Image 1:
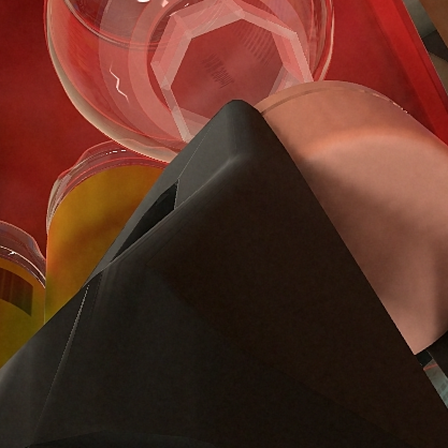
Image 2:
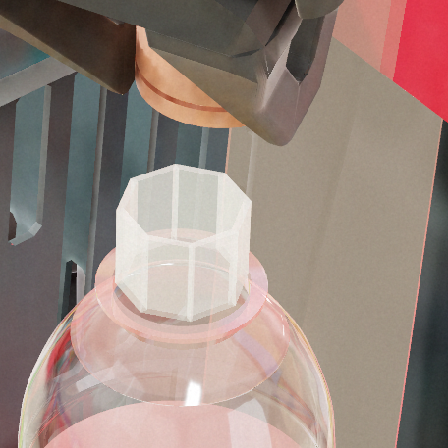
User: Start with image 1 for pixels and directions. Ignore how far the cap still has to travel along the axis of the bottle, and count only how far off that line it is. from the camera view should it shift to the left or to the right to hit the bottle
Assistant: to the left
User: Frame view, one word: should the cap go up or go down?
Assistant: up
